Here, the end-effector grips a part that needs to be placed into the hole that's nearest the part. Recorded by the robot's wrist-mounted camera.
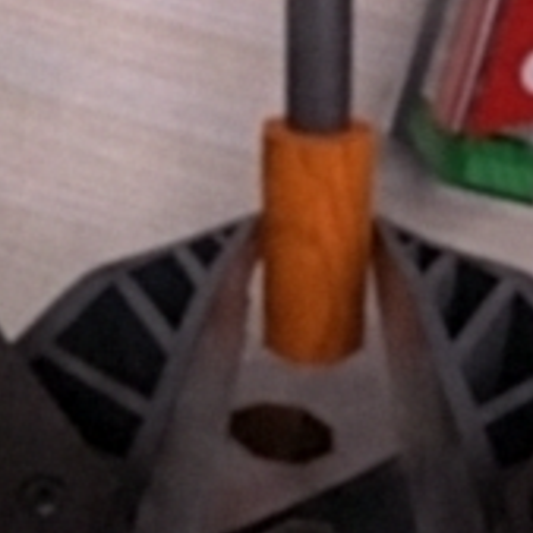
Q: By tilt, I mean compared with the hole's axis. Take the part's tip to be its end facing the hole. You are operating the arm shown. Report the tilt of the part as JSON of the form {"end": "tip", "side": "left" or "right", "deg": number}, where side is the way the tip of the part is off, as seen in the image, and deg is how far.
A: {"end": "tip", "side": "right", "deg": 10}

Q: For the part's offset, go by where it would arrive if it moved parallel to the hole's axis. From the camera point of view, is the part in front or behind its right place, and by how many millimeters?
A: Behind, 2.7 mm

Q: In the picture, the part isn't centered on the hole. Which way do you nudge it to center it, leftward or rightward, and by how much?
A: Leftward, 1.6 mm

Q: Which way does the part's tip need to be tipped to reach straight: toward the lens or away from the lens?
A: Toward the lens, by 7°.

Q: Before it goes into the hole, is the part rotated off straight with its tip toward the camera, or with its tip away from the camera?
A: It's rotated with its tip away from the camera.

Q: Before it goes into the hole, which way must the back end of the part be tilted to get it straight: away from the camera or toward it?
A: The back end must be tilted 7° away from the camera.
